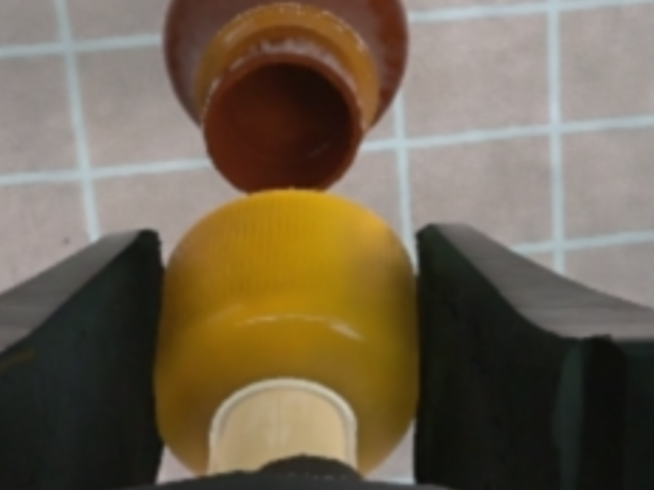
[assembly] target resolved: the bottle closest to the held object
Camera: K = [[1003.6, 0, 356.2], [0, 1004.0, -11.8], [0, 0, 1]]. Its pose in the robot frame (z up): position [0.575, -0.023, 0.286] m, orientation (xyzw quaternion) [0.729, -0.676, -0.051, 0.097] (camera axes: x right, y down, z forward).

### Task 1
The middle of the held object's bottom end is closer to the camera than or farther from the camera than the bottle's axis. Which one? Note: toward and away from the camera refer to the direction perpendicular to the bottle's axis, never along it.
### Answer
Farther
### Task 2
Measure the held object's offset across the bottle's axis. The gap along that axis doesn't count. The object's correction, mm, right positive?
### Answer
-1.6 mm
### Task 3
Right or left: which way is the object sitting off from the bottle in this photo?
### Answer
right
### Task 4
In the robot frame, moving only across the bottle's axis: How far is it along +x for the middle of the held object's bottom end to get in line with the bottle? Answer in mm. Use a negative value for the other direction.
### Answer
10.5
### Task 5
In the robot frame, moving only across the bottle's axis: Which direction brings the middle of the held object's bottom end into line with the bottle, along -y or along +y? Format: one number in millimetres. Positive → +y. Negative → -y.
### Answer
2.0
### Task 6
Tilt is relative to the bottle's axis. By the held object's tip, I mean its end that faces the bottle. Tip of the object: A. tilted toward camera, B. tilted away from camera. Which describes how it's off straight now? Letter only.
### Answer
A
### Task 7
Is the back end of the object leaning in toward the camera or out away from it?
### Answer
away
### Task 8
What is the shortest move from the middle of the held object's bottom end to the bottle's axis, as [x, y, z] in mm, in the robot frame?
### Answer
[10.5, 2.0, 0.0]
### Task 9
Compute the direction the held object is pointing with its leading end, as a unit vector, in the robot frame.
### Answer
[0.23, 0.01, -0.97]
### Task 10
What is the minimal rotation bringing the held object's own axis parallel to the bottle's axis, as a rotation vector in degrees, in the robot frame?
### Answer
[-1, 13, 0]
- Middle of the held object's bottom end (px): (290, 290)
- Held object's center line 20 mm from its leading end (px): (288, 417)
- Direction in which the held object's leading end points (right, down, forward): [-0.05, -0.43, 0.90]
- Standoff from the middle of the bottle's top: 30.0 mm
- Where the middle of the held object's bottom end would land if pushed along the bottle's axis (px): (291, 193)
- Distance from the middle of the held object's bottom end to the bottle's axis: 10.7 mm
